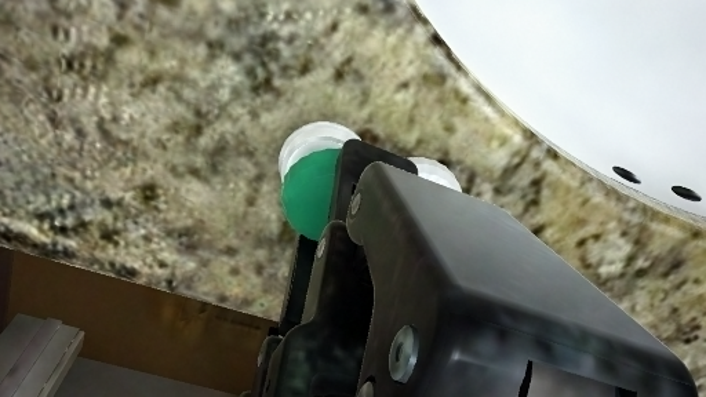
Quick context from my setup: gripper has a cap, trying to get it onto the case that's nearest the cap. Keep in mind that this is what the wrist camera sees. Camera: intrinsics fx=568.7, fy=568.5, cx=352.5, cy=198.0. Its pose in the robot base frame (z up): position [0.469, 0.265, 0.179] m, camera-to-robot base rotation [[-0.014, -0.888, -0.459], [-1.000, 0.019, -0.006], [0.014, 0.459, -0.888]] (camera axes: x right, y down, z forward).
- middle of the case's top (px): (323, 175)
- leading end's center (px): (337, 188)
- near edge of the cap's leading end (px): (340, 146)
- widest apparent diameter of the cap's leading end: 110 px
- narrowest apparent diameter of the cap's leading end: 78 px
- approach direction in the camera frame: [-0.01, -0.46, 0.89]
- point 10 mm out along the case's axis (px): (322, 189)
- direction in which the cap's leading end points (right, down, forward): [-0.04, -0.72, 0.70]
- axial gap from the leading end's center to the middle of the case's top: 15.7 mm
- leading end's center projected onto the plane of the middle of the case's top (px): (337, 166)

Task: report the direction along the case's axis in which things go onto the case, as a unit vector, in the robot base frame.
[0.00, 0.00, -1.00]

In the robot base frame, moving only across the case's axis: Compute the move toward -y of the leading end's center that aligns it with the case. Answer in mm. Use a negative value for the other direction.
-4.6

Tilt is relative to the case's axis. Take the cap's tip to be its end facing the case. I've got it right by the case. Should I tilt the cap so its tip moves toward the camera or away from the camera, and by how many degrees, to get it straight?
Tip away from the camera, 18°

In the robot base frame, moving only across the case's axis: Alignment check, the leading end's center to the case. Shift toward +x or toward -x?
-x

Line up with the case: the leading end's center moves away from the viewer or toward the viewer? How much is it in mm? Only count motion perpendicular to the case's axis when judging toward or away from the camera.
away, 3.4 mm

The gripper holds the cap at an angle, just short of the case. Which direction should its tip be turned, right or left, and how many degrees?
Right, 3 degrees

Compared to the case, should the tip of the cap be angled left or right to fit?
Right.

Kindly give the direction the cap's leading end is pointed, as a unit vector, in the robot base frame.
[0.32, 0.03, -0.95]
